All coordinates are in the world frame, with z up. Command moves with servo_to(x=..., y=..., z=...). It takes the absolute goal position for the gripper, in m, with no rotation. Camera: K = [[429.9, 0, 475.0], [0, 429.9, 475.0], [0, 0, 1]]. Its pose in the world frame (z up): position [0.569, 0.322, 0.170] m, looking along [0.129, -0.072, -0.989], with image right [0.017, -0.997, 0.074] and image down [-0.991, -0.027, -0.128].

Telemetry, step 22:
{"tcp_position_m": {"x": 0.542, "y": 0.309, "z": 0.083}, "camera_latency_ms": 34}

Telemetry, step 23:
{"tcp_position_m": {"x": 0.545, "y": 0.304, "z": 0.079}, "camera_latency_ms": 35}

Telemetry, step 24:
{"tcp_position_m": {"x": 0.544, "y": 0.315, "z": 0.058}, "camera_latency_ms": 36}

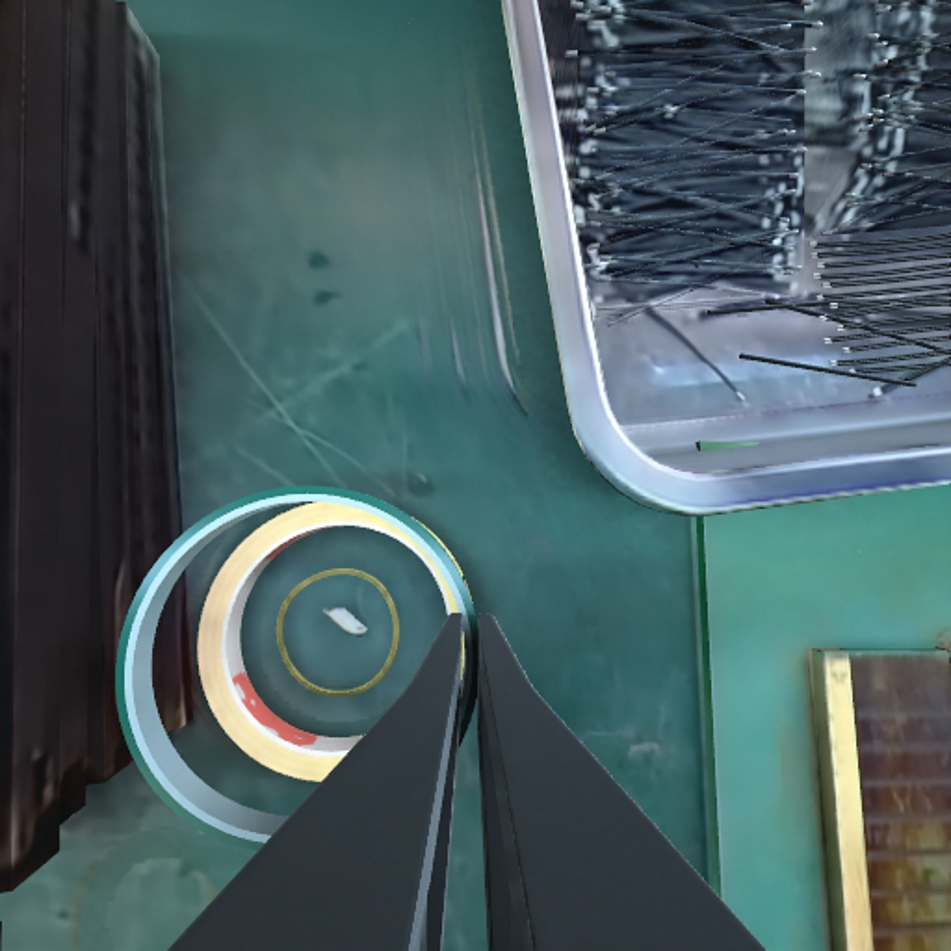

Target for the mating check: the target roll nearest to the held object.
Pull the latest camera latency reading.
36 ms
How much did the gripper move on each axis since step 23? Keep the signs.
{"x": -0.001, "y": 0.011, "z": -0.021}
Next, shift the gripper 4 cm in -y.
servo_to(x=0.544, y=0.275, z=0.058)
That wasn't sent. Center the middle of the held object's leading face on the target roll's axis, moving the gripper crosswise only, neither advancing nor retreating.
servo_to(x=0.538, y=0.318, z=0.058)
